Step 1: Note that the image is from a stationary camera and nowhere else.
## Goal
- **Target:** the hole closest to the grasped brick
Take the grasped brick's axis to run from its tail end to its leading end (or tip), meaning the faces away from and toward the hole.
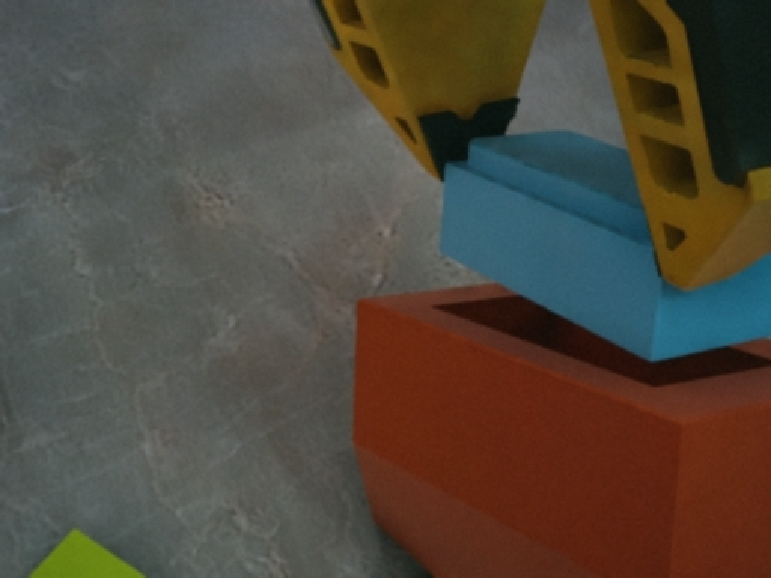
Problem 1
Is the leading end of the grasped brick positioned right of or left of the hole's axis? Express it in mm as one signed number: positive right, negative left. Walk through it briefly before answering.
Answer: Leading end at (598, 290), hole at (594, 332)
Gap along the axis ≈ 8.2 mm
Pushed straight in, it lands at (595, 332)
Its miss has a component of 0.8 px right
Scale that way ≈ 5.25 px/mm
Offset = 0.8 / 5.25 = 0.2 mm
=> 0.2

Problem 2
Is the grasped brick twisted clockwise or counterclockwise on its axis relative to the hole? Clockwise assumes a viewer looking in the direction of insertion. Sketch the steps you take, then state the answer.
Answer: Across its leading end, its midline runs from (533, 302) to (659, 279)
Matched to the hole, that would run from (535, 302) to (657, 279)
So it's rolled about 2° clockwise
=> Clockwise

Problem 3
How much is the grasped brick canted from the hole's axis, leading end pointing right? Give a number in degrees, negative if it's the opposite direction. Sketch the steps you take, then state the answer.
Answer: Leading end at (598, 290)
20 mm back along its center line: (609, 190)
If it were straight, that would be at (606, 187)
The difference has a component of 4.0 px right
At about 5.4 px/mm, that's 4.0 / 5.4 = 0.7 mm
Its tail end leans asin(0.7 / 20) = 2° that way, so its leading end points left
=> -2

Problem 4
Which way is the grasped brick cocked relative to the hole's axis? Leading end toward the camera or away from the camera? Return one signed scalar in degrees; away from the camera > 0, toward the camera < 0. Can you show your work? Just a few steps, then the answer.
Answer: Leading end at (598, 290)
20 mm back along its center line: (609, 190)
If it were straight, that would be at (606, 187)
The difference has a component of 1.7 px toward the camera
At about 0.72 px/mm, that's 1.7 / 0.72 = 2.4 mm
Its tail end leans asin(2.4 / 20) = 7° that way, so its leading end points away from the camera
=> 7

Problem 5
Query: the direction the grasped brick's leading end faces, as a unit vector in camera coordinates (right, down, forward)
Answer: [-0.05, 0.94, 0.34]
